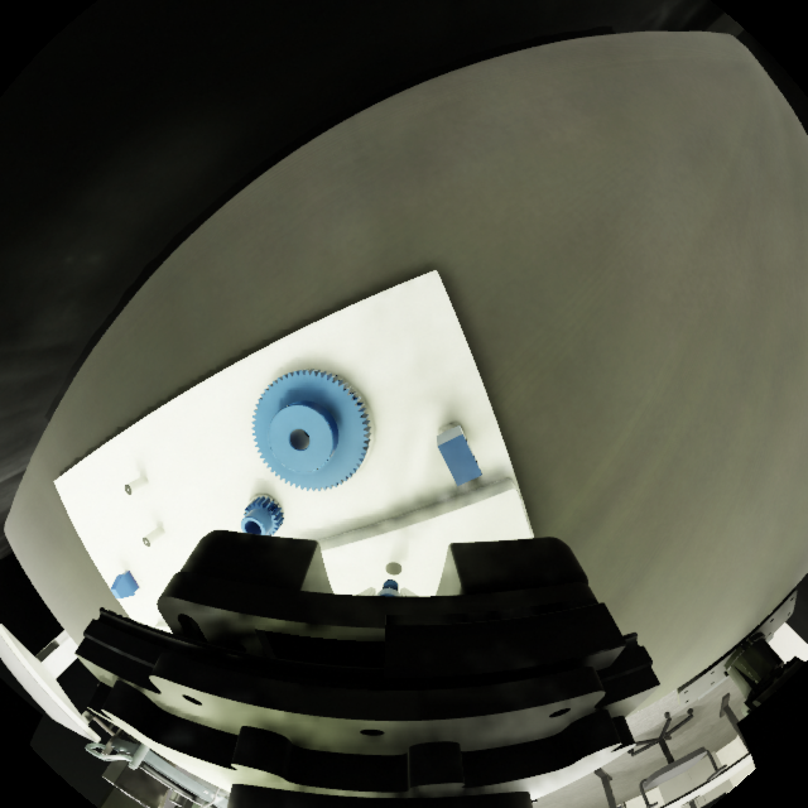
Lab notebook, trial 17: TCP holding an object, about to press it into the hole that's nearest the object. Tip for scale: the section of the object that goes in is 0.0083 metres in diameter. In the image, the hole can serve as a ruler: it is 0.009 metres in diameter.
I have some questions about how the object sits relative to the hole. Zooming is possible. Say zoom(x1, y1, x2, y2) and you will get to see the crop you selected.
zoom(330, 530, 460, 660)
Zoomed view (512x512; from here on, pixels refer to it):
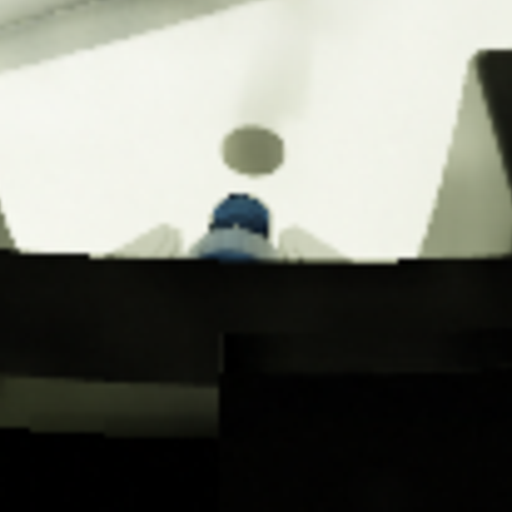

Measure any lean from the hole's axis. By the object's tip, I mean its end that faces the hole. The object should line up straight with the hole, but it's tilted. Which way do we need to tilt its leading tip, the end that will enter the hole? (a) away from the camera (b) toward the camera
b

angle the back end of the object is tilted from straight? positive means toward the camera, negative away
+20.5°

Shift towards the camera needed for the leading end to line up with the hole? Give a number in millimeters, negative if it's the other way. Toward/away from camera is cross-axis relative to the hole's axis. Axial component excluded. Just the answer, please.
3.6
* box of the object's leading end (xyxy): [210, 192, 272, 247]
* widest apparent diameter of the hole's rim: 66 px
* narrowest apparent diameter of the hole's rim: 50 px
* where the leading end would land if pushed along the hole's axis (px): (249, 171)
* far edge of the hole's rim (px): (248, 176)
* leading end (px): (241, 220)
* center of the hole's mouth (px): (252, 152)
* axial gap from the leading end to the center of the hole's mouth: 10.9 mm
